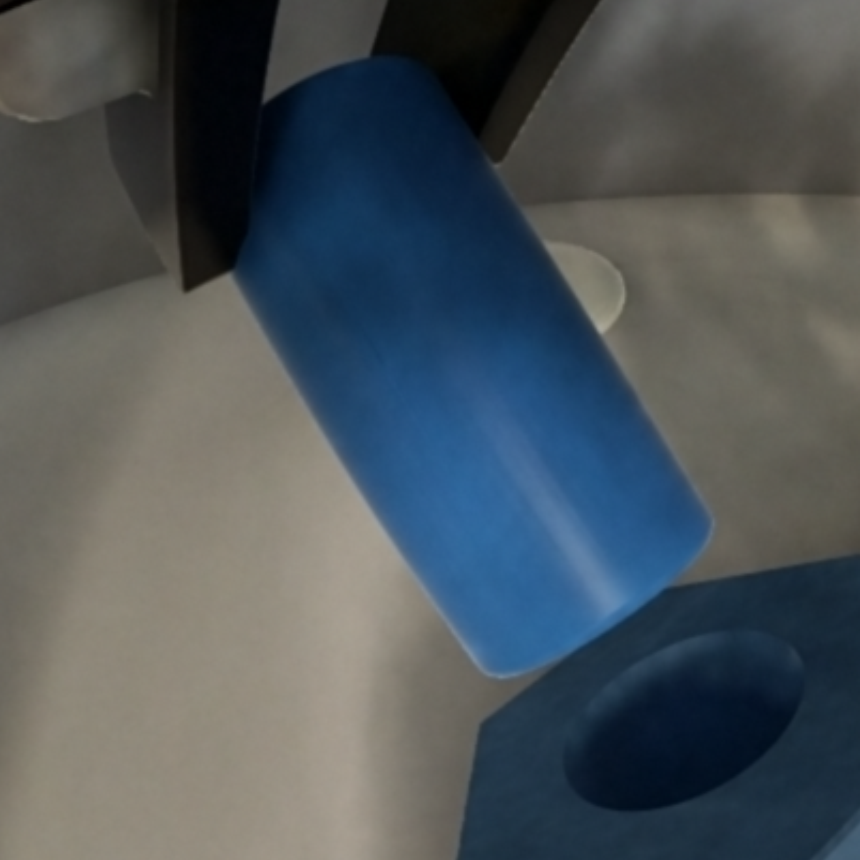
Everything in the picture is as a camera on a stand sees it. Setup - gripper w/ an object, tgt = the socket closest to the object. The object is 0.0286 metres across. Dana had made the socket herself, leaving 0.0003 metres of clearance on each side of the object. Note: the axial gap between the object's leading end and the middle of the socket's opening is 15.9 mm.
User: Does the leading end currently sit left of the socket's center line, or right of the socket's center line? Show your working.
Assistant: Leading end at [599, 597], socket at [679, 711]
Gap along the axis ≈ 15.9 mm
Pushed straight in, it lands at [663, 711]
Its miss has a component of 13.7 px left
Scale that way ≈ 8.93 px/mm
Offset = 13.7 / 8.93 = 1.5 mm
Answer: Left

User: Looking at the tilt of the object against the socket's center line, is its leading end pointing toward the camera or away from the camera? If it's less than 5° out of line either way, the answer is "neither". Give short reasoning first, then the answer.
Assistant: If it were straight, the object would be seen about 67° from end-on
It's seen about 78° from end-on
Its tail end leans 78 - 67 = 11° away from the camera, so its leading end points toward the camera
Answer: Toward

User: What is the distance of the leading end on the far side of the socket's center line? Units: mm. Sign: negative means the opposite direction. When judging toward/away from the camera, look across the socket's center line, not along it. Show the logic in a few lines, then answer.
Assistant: Leading end at [599, 597], socket at [679, 711]
Gap along the axis ≈ 15.9 mm
Pushed straight in, it lands at [663, 711]
Its miss has a component of 8.3 px away from the camera
Scale that way ≈ 4.9 px/mm
Offset = 8.3 / 4.9 = 1.7 mm
Answer: 1.7

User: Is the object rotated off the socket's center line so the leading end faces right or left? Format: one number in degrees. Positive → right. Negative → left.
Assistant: 5
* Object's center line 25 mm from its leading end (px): [466, 391]
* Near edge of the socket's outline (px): [722, 784]
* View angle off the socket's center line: 56°
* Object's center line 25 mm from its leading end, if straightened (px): [483, 380]
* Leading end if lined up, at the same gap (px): [616, 596]
